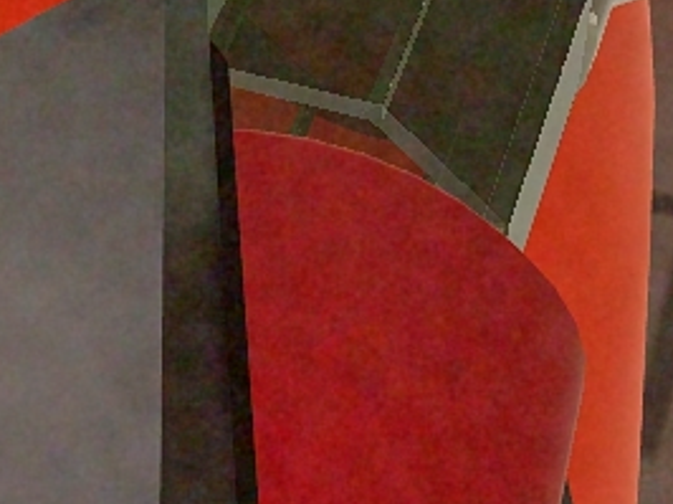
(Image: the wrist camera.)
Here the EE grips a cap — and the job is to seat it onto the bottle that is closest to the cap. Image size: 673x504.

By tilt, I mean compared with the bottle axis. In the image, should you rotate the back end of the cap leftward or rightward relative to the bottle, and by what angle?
Leftward, 5°

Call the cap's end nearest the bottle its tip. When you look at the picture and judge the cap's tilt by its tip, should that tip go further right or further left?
The tip should go further right.

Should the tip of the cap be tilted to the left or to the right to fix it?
The tip should be tilted to the right.

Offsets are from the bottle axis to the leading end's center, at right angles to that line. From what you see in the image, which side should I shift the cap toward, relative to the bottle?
The left

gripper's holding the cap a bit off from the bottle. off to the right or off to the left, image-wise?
to the right

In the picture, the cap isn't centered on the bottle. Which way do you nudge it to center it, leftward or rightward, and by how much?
Leftward, 2 mm
